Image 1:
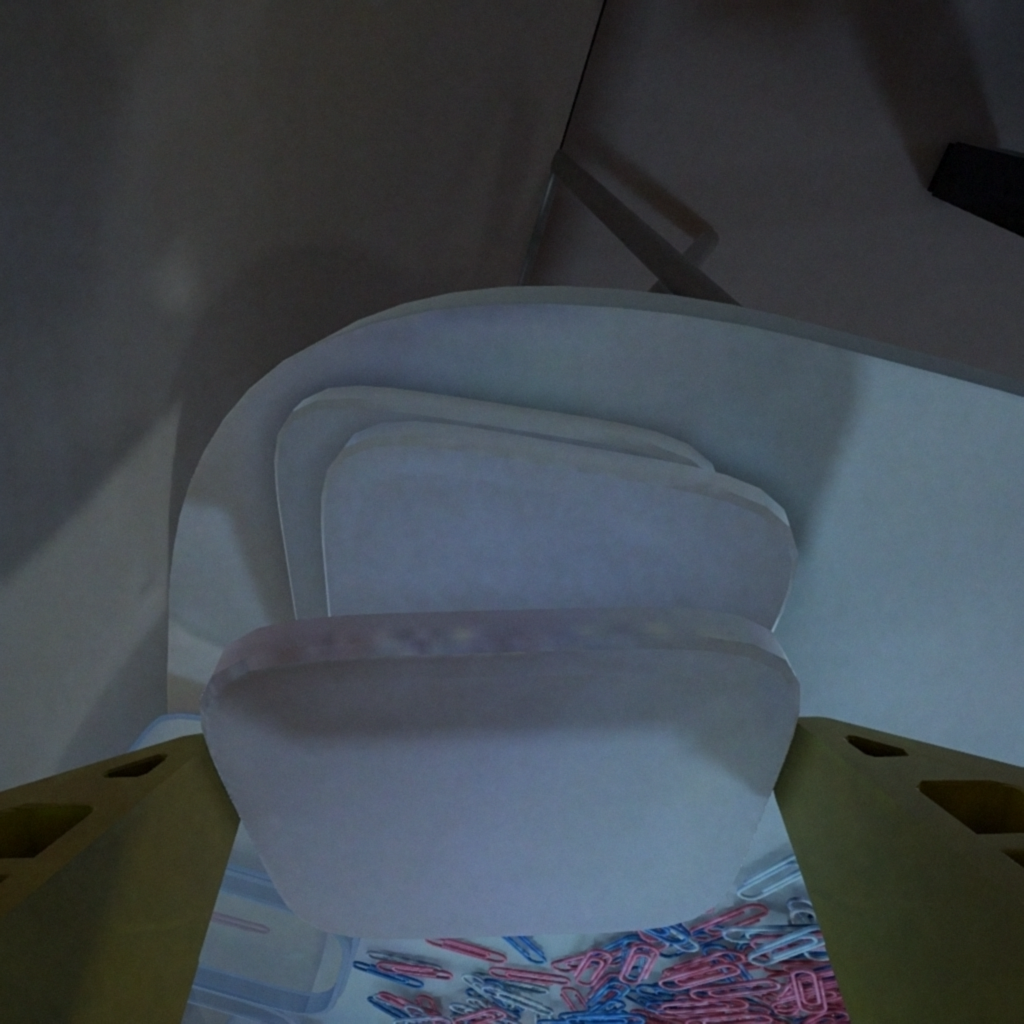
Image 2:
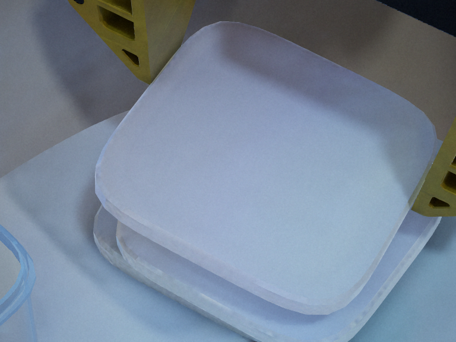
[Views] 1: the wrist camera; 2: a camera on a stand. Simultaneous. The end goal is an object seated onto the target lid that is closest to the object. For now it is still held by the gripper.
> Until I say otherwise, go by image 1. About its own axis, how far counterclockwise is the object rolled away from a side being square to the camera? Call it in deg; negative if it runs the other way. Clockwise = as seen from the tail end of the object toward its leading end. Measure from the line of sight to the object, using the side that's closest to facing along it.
0

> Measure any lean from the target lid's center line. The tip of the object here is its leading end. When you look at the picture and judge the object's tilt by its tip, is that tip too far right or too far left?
The tip is too far left.

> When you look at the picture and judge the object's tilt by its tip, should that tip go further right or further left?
The tip should go further right.

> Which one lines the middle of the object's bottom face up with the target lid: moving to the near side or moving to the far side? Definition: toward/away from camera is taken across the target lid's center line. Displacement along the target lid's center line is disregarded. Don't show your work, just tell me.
Near side

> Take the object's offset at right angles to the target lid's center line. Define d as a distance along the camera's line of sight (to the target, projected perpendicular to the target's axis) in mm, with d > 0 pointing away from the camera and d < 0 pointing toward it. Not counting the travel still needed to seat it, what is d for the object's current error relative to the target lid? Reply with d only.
6.9

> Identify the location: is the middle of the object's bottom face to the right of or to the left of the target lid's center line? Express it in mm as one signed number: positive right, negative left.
-0.3

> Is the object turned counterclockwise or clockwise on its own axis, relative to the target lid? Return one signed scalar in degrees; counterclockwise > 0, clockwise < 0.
+7

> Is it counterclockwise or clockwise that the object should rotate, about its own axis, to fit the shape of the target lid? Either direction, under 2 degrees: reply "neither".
Clockwise
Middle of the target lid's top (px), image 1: [532, 645]
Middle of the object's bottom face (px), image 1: [505, 790]
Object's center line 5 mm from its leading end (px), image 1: [505, 821]
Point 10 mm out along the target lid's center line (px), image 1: [525, 688]
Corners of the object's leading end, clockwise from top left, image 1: [173, 618], [820, 601], [711, 897], [305, 910]
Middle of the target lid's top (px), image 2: [282, 206]
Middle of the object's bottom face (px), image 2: [268, 163]
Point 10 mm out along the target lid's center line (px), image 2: [282, 184]
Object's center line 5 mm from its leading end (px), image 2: [271, 152]
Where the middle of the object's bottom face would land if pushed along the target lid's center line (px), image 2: [268, 221]
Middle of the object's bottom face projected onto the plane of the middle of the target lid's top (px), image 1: [526, 669]
